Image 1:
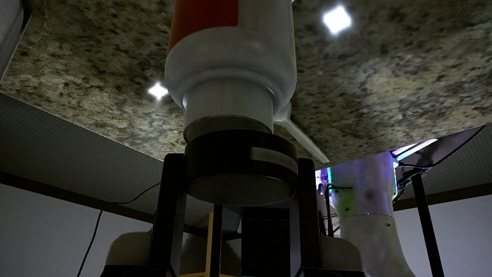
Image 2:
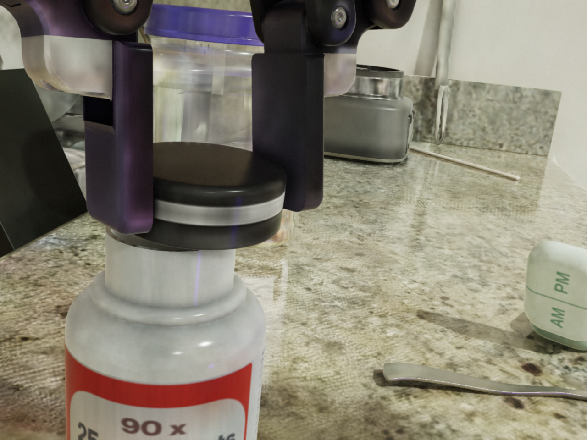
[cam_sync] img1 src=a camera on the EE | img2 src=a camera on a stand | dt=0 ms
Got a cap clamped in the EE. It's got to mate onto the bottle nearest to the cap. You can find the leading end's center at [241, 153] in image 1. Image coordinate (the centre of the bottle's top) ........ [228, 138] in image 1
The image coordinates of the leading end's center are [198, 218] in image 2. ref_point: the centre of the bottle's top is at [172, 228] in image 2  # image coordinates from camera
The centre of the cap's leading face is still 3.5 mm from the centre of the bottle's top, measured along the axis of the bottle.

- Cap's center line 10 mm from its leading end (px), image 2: [201, 179]
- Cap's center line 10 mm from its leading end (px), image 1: [240, 180]
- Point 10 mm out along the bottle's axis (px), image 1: [227, 164]
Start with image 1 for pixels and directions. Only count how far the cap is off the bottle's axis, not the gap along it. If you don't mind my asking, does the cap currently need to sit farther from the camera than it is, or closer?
closer
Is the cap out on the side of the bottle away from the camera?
Yes
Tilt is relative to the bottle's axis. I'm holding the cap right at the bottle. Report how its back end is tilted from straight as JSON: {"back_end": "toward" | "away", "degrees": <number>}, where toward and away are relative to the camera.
{"back_end": "away", "degrees": 3}
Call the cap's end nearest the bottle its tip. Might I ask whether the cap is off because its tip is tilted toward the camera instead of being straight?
Yes
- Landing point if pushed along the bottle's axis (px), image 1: [241, 145]
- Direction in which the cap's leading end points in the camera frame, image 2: [-0.12, 0.93, 0.34]
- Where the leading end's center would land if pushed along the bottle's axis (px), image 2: [198, 231]
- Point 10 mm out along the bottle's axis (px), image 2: [174, 189]
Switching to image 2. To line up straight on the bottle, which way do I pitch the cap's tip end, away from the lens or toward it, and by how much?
Toward the lens, 3°
